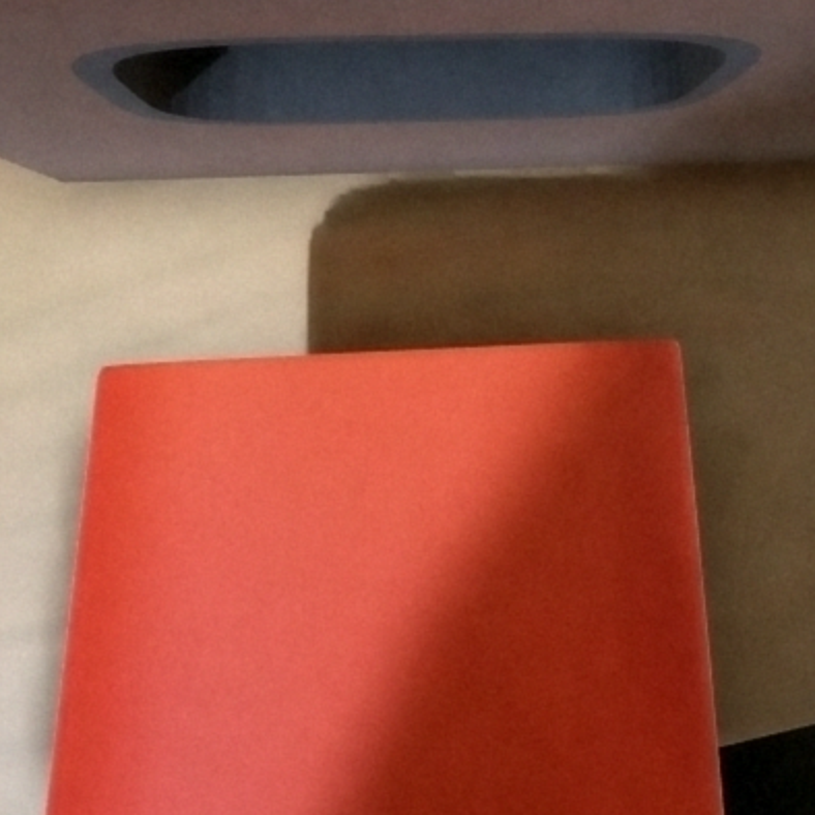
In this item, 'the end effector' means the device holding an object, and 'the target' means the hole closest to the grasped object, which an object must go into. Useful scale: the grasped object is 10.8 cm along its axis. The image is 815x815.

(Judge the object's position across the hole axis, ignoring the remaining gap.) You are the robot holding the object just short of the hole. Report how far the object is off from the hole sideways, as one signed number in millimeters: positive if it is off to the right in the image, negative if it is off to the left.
-2.5 mm
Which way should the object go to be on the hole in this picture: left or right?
right
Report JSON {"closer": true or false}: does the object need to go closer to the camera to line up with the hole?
{"closer": true}
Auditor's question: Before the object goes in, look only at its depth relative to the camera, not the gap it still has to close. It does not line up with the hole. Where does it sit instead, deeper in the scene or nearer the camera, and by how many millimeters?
Deeper in the scene, 5.2 mm
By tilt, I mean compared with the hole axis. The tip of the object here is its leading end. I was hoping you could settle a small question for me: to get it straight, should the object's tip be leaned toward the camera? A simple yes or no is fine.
Yes
